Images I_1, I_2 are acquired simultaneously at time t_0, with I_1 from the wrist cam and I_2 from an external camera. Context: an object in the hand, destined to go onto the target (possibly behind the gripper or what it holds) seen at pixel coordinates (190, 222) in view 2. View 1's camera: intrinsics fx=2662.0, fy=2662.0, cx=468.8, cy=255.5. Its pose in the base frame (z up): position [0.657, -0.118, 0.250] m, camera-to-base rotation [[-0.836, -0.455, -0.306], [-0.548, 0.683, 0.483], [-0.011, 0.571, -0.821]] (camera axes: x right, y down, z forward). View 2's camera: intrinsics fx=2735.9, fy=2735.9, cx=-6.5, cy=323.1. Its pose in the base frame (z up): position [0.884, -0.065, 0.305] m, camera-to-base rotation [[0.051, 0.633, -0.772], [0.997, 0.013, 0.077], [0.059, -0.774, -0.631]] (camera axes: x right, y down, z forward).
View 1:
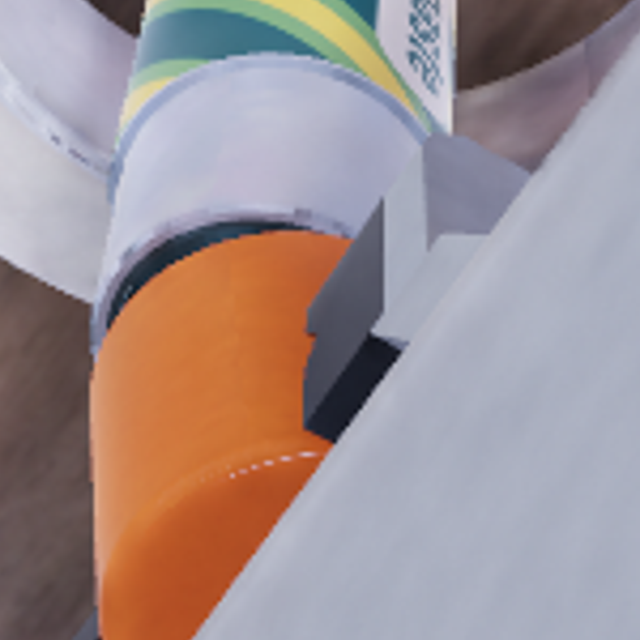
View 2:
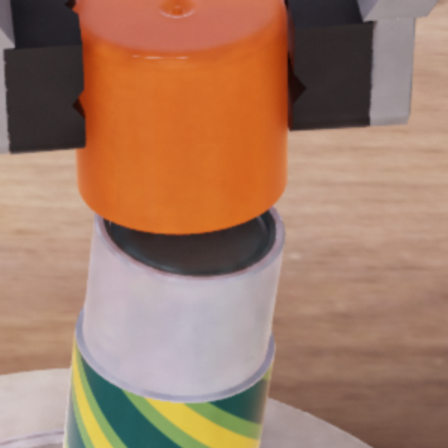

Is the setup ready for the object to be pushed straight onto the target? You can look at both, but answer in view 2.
No. Tilt the object's tail end 8° right and 4° toward the camera, pivoting on its leading end. Move the object 1.7 mm right and 1.2 mm toward the camera. Then push it straight on.
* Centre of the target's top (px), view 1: (260, 347)
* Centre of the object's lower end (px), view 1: (282, 392)
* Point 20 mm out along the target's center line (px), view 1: (237, 531)
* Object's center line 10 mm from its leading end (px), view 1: (294, 479)
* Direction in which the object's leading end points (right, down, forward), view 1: [-0.13, -0.53, 0.84]
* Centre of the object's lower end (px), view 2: (182, 178)
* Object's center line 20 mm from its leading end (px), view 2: (178, 38)
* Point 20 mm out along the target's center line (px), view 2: (207, 92)
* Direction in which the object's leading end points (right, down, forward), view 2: [0.06, 0.83, 0.56]
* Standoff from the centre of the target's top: 5.8 mm
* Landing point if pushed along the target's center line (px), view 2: (177, 215)
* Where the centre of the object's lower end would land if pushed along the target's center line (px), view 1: (288, 342)
